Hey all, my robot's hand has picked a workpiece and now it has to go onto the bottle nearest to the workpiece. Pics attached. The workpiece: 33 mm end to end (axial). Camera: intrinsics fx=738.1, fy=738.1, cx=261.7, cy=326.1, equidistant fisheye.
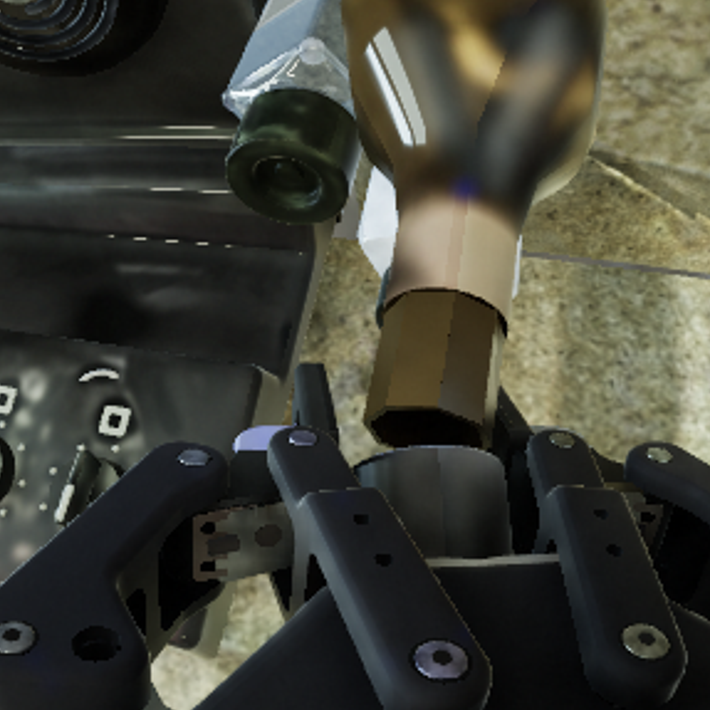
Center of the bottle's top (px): (427, 434)
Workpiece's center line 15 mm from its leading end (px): (427, 549)
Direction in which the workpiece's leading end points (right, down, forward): [0.02, -0.86, 0.52]
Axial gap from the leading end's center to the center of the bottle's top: 7.8 mm
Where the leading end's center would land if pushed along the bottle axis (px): (429, 435)
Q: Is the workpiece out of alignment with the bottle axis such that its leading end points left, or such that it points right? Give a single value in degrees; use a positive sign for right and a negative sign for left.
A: -14
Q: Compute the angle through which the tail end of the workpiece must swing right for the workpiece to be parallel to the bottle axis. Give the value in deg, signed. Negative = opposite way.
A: -14
